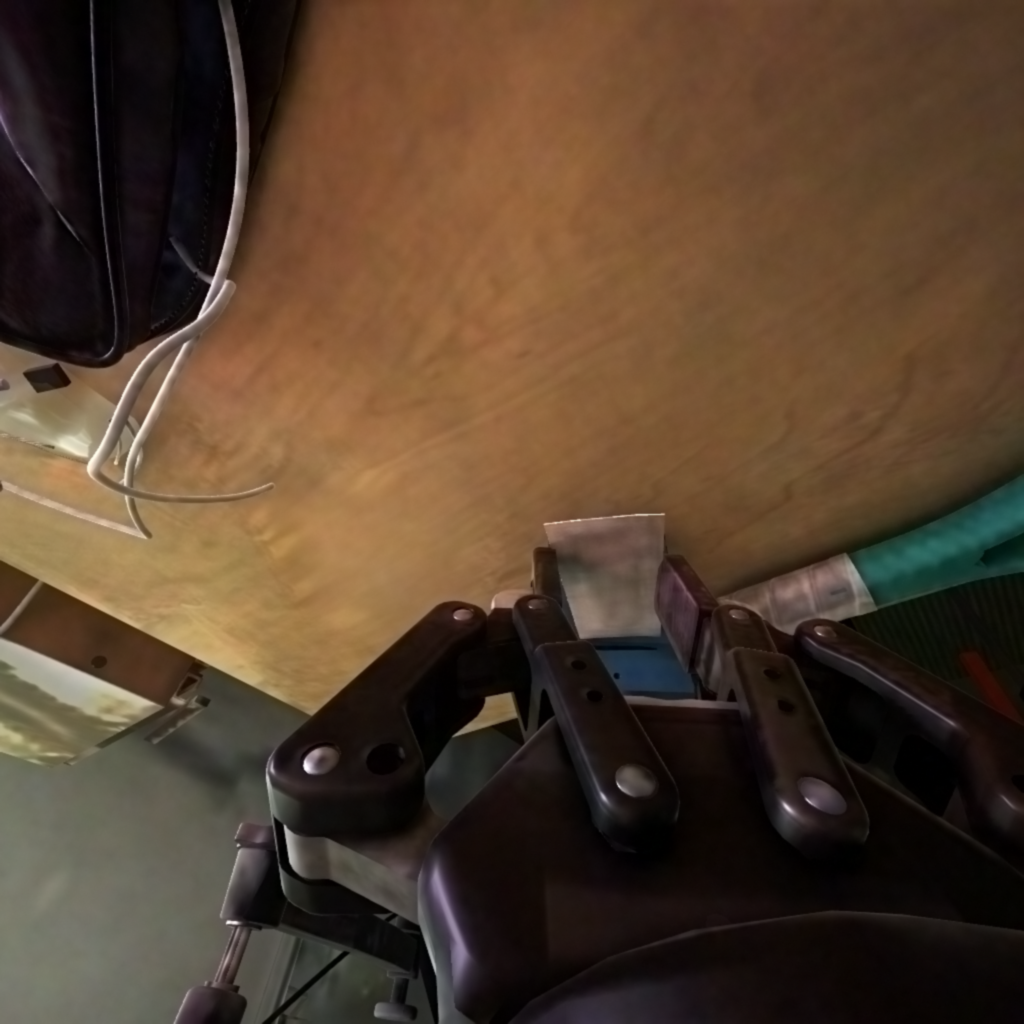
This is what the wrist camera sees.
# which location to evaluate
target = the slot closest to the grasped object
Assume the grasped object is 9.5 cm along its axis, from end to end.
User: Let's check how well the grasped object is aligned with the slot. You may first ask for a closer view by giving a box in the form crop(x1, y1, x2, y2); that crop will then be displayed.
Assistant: crop(430, 350, 800, 720)
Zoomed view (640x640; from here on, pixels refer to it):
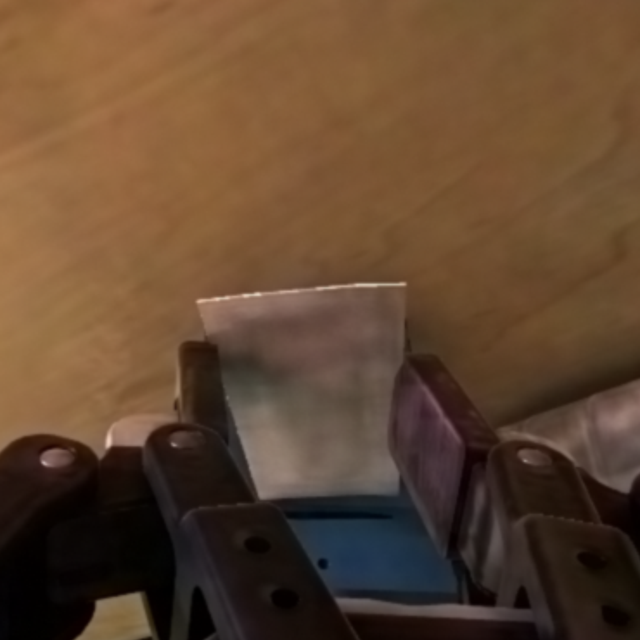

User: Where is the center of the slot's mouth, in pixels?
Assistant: (319, 515)

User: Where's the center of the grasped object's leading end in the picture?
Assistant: (327, 496)

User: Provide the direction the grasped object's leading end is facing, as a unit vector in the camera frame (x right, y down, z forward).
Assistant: [0.23, 0.57, 0.79]

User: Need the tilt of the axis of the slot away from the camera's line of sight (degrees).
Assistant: 33°

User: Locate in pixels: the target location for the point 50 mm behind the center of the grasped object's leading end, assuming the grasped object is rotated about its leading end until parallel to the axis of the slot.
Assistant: (337, 366)

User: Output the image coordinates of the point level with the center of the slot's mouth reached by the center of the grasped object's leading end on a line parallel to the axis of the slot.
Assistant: (327, 505)

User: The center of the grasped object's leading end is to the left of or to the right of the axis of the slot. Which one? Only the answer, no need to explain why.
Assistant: right

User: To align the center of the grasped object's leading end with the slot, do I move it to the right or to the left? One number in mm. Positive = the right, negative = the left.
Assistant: -1.6

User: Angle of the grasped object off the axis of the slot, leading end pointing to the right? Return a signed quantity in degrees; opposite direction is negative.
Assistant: 5

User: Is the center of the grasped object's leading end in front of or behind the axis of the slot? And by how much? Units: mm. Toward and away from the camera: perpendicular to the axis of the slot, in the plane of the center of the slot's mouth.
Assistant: behind, 3.3 mm

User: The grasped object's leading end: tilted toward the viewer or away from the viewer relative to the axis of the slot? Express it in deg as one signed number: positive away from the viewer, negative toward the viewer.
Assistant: 14
